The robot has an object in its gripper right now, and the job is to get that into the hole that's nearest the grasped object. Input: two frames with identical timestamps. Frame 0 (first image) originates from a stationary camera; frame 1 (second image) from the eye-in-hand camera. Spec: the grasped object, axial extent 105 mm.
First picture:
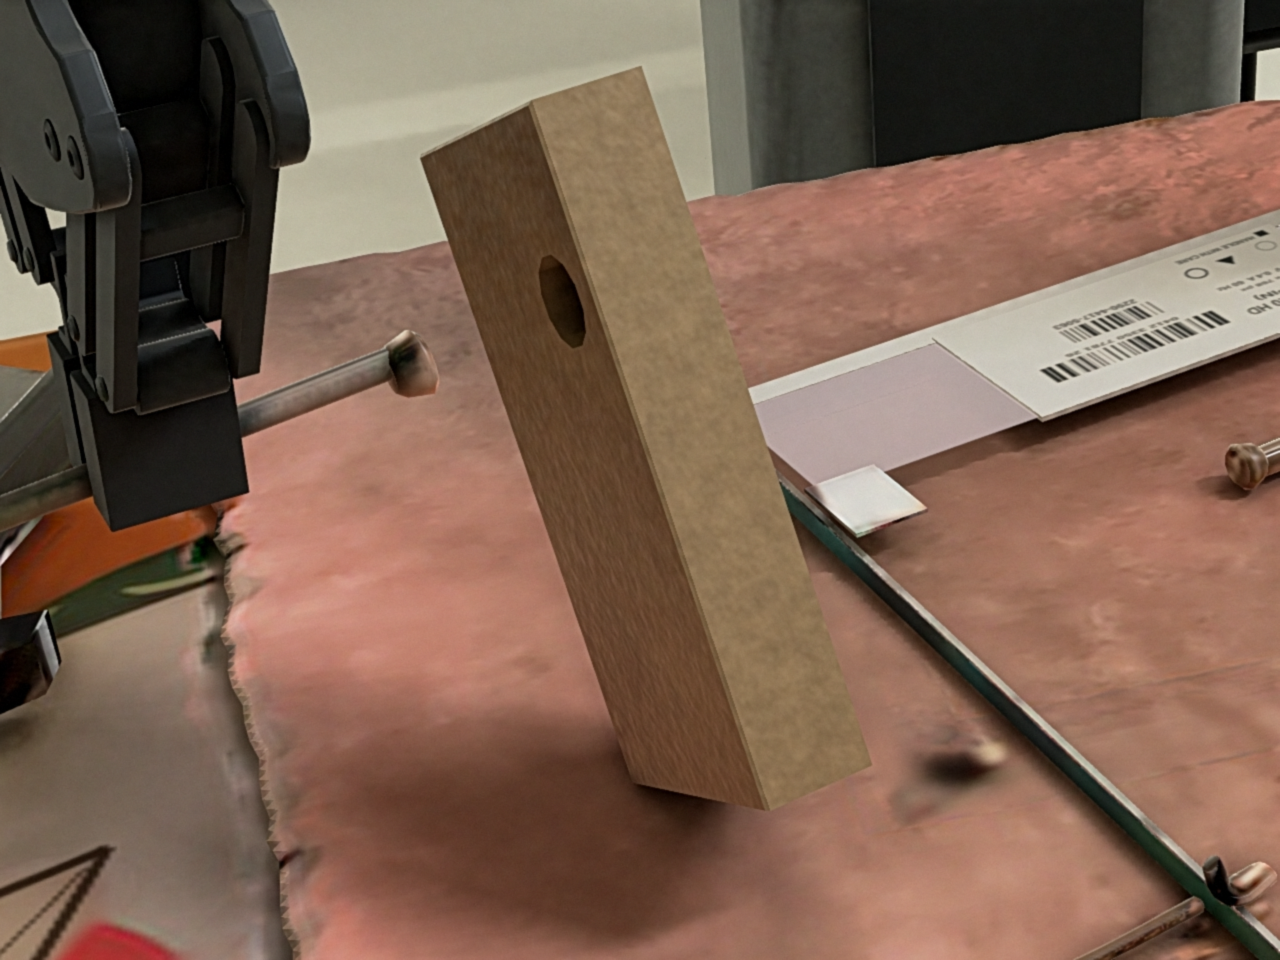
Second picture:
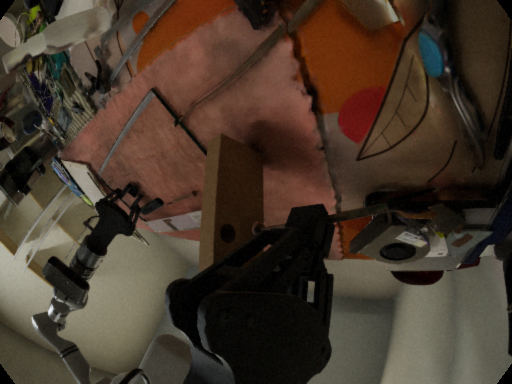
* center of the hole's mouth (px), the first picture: (561, 301)
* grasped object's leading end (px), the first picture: (427, 359)
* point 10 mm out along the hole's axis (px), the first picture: (494, 325)
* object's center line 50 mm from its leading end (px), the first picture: (71, 499)
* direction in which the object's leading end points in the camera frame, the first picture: [0.88, -0.37, 0.29]
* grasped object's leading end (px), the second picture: (255, 230)
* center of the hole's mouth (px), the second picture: (228, 233)
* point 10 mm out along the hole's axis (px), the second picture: (238, 232)
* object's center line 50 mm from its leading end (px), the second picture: (333, 215)
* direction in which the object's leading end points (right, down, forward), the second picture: [-0.78, 0.24, 0.59]
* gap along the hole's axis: 17.8 mm
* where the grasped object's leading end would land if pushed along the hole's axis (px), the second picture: (236, 232)
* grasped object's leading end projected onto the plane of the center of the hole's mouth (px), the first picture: (545, 317)

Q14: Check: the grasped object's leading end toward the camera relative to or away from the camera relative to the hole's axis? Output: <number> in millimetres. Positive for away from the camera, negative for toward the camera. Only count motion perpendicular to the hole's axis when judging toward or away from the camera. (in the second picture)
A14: 7.7

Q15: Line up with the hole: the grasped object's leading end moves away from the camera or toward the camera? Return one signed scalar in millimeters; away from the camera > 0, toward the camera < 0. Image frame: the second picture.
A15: -7.7

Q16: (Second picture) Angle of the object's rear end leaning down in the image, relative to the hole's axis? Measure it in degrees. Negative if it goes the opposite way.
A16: -1

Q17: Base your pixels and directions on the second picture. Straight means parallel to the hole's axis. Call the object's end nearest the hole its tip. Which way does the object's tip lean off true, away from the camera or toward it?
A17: Toward

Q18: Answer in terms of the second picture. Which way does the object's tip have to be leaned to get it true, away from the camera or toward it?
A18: Away

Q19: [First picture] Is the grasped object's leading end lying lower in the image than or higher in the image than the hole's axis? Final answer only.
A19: lower

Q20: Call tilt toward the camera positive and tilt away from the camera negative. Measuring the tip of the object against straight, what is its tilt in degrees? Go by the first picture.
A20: +4°
